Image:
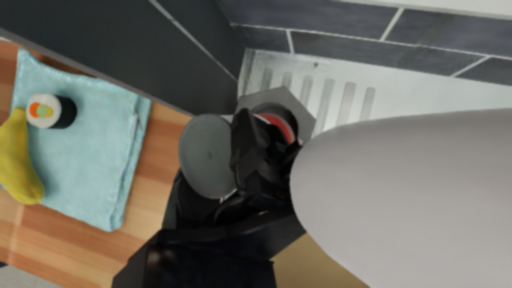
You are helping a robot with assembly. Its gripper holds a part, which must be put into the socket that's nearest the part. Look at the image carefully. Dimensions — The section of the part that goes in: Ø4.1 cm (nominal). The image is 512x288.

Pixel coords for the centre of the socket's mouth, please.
(269, 130)
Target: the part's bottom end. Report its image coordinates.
(268, 143)
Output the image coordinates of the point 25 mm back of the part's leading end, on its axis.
(248, 147)
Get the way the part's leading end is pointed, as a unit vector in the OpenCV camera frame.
[0.54, -0.11, 0.84]
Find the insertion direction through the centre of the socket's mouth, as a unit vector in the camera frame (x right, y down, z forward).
[0.21, 0.02, 0.98]
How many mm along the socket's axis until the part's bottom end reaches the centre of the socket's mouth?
Unclear when looking along the axis: about 2 to 23 mm. A look from the side would help.
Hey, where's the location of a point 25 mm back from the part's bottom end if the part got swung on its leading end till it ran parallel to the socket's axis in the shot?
(262, 142)
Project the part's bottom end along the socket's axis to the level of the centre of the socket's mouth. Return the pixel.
(271, 143)
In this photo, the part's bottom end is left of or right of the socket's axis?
right
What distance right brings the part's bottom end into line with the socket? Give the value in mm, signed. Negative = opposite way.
-1.7
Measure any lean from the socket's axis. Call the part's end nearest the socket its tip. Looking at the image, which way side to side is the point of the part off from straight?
Right
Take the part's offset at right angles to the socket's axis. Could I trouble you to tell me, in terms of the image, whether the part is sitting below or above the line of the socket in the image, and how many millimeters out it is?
Below, 9.7 mm
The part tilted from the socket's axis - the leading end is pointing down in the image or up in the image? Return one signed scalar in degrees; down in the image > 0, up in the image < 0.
-8
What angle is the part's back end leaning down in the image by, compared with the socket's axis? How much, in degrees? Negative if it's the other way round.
8
